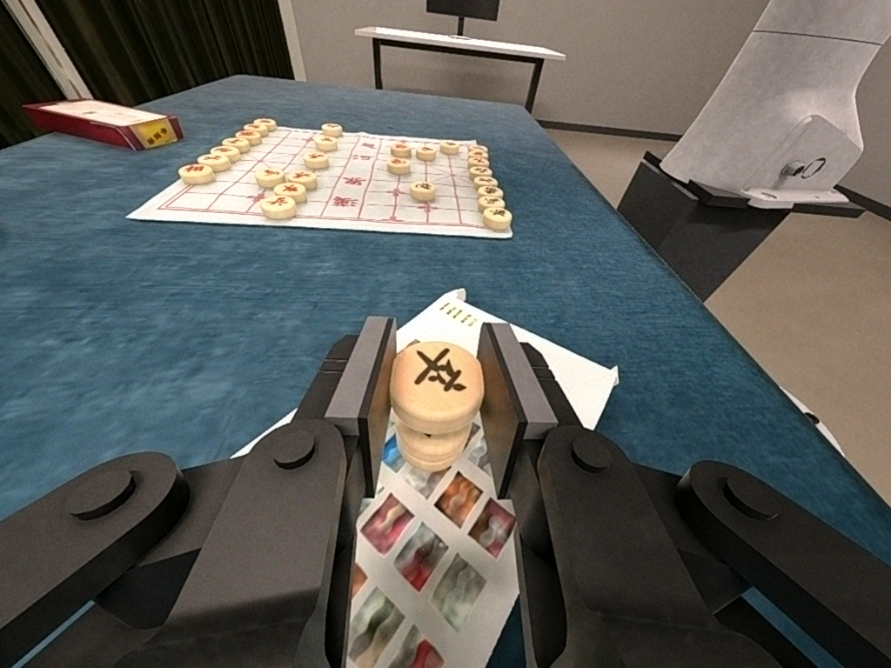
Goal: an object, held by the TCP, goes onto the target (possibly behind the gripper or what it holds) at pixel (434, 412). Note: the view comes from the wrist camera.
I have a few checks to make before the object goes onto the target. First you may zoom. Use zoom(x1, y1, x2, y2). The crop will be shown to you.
zoom(320, 310, 540, 530)
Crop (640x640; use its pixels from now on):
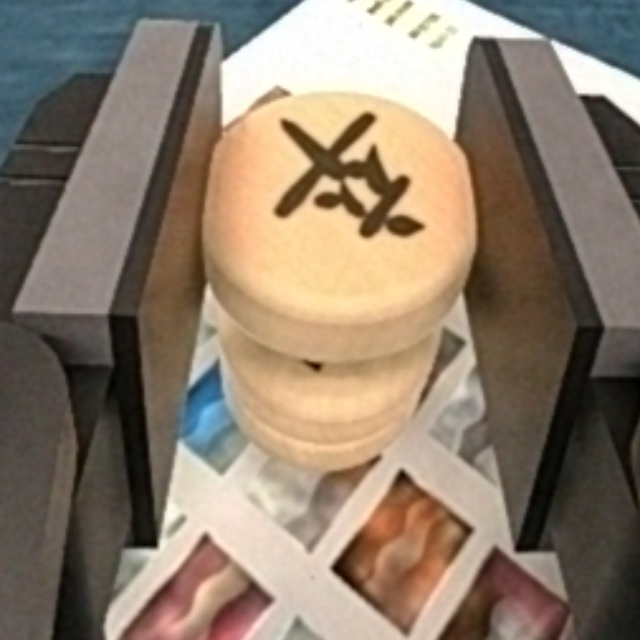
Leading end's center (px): [335, 247]
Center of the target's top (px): [331, 300]
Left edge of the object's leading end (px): [204, 232]
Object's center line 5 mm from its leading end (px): [338, 215]
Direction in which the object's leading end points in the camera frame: [-0.08, 0.72, 0.69]
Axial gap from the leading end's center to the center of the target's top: 15.8 mm
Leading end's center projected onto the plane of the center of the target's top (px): [326, 323]
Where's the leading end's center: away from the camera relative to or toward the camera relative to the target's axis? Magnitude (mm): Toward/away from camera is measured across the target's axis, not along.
2.8 mm toward
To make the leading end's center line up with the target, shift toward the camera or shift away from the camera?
Away
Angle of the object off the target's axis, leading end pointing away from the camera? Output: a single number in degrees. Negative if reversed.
-3
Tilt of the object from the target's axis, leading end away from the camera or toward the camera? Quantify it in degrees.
3 deg toward
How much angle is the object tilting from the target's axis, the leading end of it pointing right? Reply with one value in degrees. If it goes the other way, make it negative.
1
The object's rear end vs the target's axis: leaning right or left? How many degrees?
1 deg left
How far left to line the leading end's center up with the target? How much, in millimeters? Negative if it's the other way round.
-0.3
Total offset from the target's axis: 2.8 mm
